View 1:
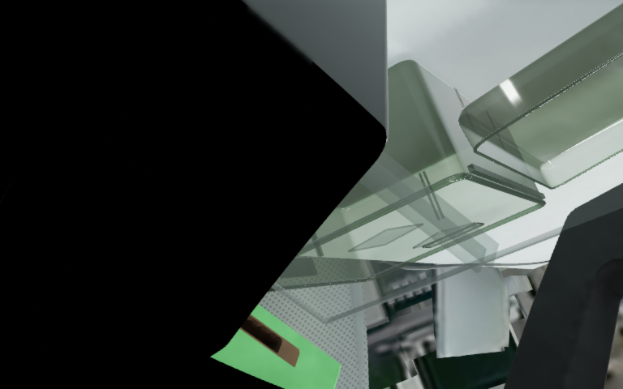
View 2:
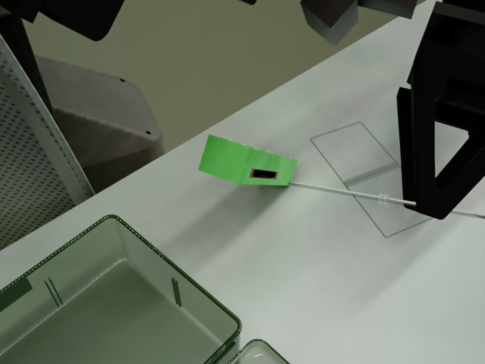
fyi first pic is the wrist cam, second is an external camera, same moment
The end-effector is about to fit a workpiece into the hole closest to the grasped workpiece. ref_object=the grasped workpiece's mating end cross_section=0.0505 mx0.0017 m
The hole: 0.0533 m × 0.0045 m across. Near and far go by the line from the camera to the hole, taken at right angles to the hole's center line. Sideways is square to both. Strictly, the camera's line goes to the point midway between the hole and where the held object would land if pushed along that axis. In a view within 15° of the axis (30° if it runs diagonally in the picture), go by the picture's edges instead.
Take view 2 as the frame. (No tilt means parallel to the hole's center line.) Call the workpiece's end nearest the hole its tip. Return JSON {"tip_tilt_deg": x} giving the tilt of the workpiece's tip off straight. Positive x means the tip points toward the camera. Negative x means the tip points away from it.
{"tip_tilt_deg": 4}
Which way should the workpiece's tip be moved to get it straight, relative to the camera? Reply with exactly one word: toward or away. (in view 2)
away
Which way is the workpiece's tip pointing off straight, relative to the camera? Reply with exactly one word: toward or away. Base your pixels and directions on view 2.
toward
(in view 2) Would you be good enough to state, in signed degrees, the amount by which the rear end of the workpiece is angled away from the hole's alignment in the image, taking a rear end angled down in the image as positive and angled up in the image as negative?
-9°
